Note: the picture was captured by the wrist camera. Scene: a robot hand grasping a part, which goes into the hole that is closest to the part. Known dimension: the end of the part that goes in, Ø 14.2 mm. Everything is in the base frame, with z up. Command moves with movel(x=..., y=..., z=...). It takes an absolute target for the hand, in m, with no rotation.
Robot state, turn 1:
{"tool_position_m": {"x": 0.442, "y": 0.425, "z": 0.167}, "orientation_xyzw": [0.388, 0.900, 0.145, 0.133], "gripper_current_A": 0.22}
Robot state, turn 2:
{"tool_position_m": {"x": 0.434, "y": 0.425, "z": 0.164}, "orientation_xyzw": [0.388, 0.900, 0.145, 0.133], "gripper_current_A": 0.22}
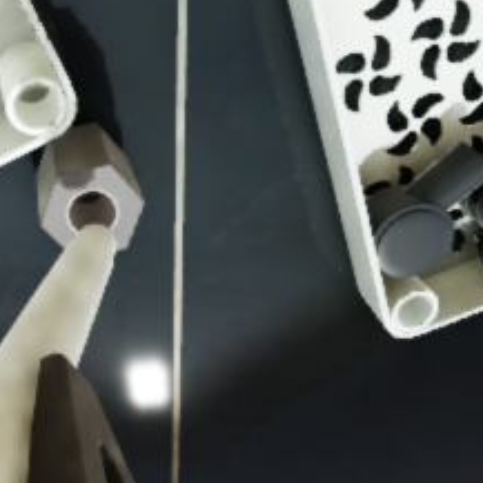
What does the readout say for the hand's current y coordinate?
0.425 m
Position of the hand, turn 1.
{"x": 0.442, "y": 0.425, "z": 0.167}
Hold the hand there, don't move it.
movel(x=0.434, y=0.425, z=0.164)
